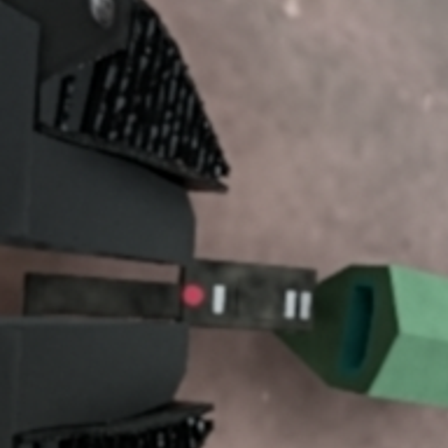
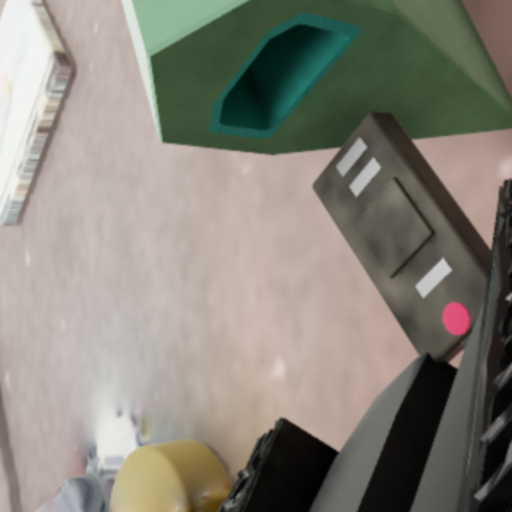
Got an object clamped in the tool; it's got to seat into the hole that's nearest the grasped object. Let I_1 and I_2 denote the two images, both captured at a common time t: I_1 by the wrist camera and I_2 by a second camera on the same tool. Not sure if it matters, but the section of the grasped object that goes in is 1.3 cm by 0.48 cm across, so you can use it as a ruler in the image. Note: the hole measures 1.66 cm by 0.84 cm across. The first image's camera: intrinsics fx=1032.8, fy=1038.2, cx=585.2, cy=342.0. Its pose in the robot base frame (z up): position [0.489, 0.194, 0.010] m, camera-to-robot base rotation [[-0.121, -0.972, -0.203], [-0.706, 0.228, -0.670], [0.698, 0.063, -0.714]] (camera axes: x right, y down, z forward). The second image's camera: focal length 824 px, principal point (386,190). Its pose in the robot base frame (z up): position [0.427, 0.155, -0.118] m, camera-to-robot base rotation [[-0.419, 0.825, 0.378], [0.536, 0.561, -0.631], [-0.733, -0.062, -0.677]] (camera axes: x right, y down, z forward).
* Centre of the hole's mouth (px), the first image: (358,327)
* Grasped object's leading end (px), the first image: (312,300)
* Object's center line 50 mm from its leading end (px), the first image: (36,281)
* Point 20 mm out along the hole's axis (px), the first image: (266,309)
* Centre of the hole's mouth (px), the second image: (276,80)
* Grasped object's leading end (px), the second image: (349,148)
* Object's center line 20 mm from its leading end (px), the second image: (443,287)
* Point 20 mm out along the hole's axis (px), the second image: (334,241)
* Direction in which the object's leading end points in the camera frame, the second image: [-0.52, -0.76, 0.39]
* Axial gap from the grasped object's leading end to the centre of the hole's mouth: 4.7 mm
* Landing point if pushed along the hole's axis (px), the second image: (336,116)
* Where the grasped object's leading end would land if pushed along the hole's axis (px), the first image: (332,304)
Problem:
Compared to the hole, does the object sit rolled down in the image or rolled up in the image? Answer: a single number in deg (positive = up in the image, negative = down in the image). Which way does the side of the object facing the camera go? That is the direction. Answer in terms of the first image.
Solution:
-2
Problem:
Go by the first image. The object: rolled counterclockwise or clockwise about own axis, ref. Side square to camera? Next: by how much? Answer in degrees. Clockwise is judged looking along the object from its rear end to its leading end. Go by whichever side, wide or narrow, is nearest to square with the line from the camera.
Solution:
Clockwise, 2°
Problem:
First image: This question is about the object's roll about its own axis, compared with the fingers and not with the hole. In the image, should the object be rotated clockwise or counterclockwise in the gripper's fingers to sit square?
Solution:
counterclockwise
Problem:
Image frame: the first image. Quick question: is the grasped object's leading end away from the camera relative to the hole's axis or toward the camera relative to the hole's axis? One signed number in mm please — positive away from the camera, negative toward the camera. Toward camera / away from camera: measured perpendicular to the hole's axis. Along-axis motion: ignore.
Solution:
11.5
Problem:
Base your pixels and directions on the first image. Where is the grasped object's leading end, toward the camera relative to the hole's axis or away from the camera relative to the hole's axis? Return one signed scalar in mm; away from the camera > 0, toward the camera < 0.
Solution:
11.5
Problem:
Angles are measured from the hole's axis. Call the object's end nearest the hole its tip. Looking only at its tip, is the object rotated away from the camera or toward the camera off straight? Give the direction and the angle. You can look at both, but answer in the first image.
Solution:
Toward the camera, 9°
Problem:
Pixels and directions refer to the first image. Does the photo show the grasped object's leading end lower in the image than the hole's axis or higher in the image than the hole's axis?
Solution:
Higher
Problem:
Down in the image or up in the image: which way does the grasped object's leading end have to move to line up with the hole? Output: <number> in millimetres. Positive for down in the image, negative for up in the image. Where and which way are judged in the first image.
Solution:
3.4
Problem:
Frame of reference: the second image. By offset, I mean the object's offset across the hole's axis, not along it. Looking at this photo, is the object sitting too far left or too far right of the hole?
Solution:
It's sitting too far right.
